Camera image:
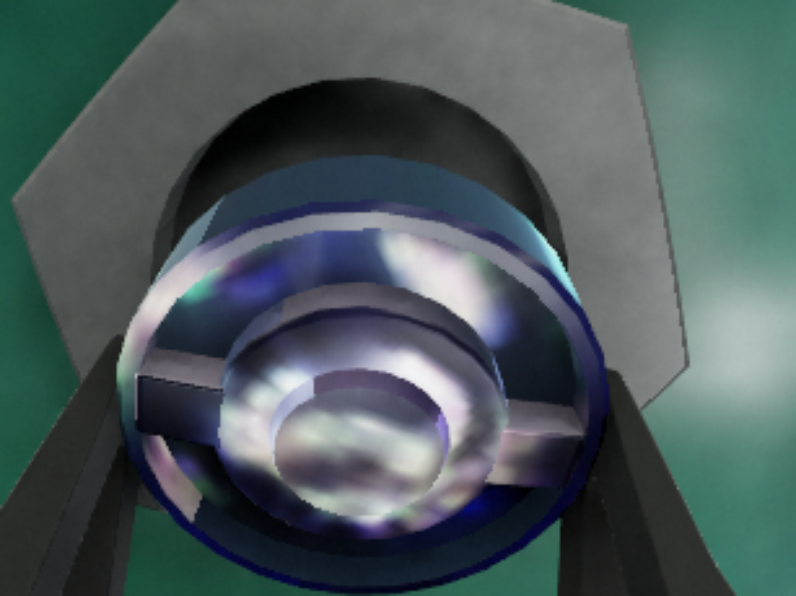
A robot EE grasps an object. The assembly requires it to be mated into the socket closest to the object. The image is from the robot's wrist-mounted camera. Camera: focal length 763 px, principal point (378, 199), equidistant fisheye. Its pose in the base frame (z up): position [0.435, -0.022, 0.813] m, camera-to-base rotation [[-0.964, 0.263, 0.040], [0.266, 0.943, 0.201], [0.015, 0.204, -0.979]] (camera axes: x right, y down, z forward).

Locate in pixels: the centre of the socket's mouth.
(359, 293)

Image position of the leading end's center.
(364, 360)

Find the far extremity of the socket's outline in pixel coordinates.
(356, 474)

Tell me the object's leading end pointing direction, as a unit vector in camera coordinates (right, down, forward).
[0.00, -0.36, 0.93]

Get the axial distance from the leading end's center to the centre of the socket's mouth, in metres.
0.0103

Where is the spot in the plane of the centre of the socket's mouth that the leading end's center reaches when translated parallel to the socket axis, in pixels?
(364, 334)

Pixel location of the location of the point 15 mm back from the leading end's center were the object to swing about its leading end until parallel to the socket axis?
(363, 406)

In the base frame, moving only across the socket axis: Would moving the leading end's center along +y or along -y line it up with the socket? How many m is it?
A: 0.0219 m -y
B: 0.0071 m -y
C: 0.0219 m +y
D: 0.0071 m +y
B

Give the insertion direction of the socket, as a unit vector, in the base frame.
[0.00, 0.00, -1.00]

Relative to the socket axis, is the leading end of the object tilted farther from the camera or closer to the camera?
closer

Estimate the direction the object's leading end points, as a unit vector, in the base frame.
[-0.06, -0.15, -0.99]

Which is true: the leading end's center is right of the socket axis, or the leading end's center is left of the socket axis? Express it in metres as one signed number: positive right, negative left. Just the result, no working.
0.0010

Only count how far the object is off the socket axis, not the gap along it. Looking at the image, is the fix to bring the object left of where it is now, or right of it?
The fix is to bring it left.

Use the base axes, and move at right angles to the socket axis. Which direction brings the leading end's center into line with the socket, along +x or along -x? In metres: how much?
0.0011 m -x

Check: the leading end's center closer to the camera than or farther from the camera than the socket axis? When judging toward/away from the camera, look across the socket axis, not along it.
farther

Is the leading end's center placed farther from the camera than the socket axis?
yes

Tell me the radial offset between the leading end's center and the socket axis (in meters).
0.0072
